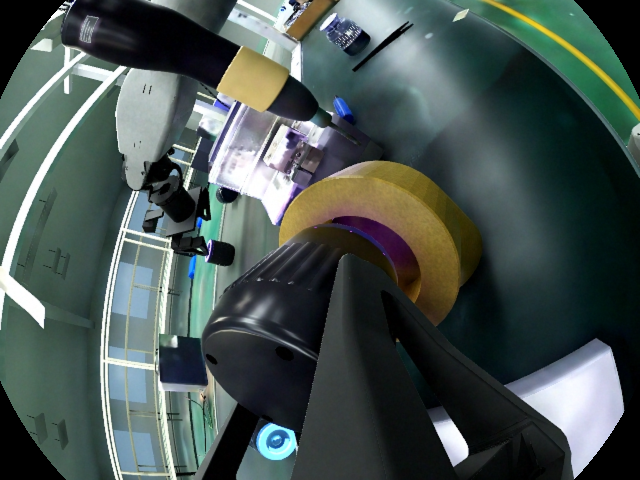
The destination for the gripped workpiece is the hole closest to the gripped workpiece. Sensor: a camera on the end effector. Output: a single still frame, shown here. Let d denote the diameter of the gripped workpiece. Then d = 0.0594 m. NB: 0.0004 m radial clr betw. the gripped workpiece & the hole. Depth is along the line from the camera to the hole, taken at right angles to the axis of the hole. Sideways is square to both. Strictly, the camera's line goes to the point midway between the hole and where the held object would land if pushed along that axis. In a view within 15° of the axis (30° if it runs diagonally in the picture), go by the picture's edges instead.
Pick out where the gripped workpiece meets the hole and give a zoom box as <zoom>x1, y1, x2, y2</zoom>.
<zoom>180, 140, 490, 450</zoom>
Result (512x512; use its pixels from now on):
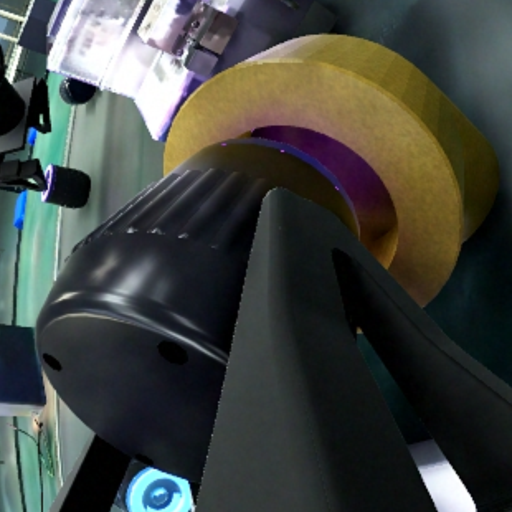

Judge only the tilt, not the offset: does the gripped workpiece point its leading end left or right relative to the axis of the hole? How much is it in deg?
6° left

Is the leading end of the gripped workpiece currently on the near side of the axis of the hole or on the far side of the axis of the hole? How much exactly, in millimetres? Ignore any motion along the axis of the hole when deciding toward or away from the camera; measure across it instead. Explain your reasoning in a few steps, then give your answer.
Leading end at (257, 233), hole at (295, 223)
Gap along the axis ≈ 7.7 mm
Pushed straight in, it lands at (269, 218)
Its miss has a component of 11.3 px to the far side
Scale that way ≈ 2.54 px/mm
Offset = 11.3 / 2.54 = 4.4 mm
So: 4.4 mm to the far side

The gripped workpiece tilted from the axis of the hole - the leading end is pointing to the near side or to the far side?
Far side

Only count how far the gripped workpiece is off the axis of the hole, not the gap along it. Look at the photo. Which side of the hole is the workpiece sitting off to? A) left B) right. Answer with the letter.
A

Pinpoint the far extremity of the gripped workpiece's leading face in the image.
(217, 293)

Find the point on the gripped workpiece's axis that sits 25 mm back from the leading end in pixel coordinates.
(230, 285)

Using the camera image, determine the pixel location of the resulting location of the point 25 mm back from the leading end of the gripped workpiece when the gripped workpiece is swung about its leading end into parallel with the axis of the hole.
(212, 290)

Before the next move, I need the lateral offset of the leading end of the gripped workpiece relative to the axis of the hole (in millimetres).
8.3
